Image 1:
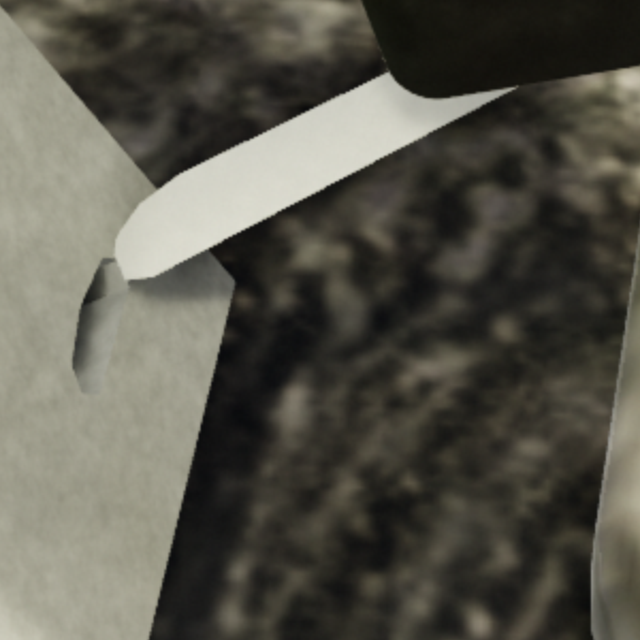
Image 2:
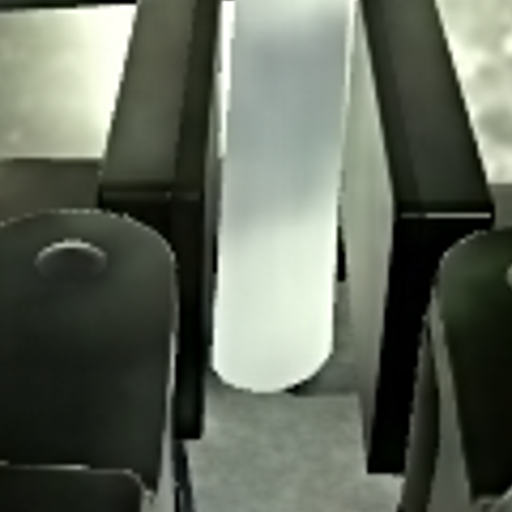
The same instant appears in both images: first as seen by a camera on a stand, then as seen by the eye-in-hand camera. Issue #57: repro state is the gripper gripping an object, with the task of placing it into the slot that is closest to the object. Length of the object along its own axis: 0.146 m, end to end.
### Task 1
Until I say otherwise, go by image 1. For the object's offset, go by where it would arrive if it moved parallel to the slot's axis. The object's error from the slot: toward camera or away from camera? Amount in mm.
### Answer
Away from camera, 7.1 mm.

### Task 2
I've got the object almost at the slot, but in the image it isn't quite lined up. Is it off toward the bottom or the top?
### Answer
top

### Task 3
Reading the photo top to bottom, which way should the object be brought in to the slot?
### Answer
Toward the bottom

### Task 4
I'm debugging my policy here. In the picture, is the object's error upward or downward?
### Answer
Upward

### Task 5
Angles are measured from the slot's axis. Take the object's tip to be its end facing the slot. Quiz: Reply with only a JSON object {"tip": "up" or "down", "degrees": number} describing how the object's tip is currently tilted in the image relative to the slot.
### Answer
{"tip": "down", "degrees": 5}
